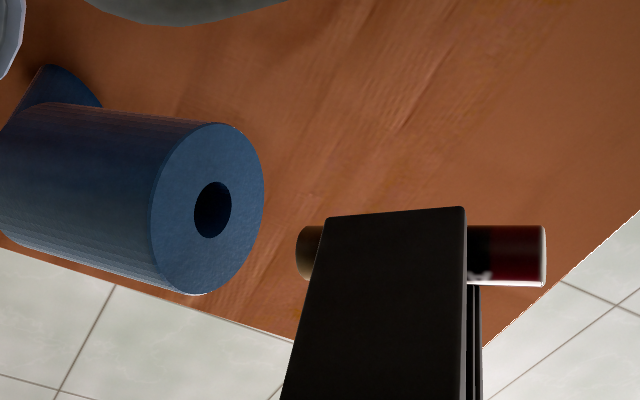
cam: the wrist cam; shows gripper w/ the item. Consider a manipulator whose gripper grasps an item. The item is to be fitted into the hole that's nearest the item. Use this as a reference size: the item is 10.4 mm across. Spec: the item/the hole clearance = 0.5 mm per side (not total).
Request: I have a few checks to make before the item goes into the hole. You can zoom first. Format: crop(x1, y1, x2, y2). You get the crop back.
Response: crop(150, 140, 340, 330)
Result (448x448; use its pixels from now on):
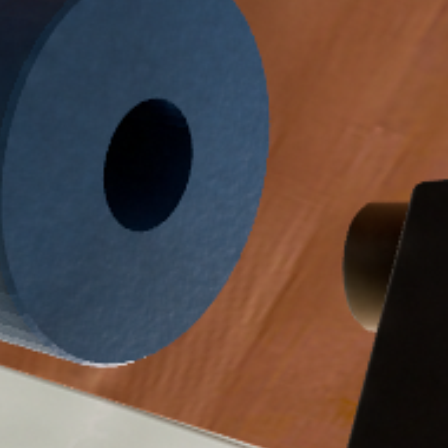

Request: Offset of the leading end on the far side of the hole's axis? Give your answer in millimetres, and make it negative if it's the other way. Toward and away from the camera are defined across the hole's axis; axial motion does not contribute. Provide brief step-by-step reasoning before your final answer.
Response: Leading end at (351, 265), hole at (149, 165)
Gap along the axis ≈ 18.2 mm
Pushed straight in, it lands at (176, 225)
Its miss has a component of 39.8 px away from the camera
Scale that way ≈ 7.32 px/mm
Offset = 39.8 / 7.32 = 5.4 mm
So: 5.4

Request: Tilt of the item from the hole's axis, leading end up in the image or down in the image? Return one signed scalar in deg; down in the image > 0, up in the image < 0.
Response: 11

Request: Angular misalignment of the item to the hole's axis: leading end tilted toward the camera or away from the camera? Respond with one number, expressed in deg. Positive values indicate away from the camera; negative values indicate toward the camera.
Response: -7

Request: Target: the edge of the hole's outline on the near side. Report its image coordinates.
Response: (106, 154)

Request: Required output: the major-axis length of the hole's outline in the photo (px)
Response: 135 px

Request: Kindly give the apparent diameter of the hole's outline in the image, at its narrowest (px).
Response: 86 px
